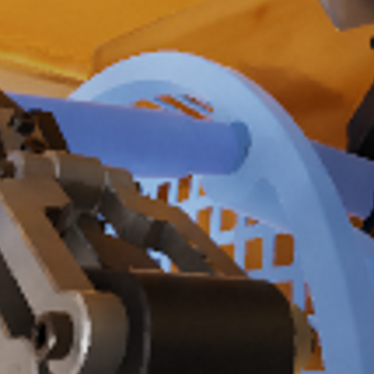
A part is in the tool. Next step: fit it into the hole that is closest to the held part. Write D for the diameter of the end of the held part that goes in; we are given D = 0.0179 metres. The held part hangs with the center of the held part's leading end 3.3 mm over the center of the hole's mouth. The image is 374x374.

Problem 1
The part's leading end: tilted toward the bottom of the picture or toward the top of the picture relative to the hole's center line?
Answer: up
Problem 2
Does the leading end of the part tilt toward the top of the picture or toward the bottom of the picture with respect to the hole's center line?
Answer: up
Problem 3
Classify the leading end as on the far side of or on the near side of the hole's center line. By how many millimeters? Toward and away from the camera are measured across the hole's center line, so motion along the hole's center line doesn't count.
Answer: far side, 2.2 mm
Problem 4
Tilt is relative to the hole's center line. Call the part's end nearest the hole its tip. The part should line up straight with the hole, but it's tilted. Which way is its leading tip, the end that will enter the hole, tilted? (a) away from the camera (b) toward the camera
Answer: a
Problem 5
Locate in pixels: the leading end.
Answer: (220, 148)
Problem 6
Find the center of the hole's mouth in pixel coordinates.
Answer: (232, 147)
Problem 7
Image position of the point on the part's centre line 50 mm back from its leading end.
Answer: (100, 139)
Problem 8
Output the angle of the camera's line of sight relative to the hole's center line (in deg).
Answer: 55°
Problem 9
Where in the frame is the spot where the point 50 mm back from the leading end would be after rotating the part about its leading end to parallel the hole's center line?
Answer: (89, 107)
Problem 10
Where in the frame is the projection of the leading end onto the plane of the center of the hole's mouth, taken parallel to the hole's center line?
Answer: (227, 150)
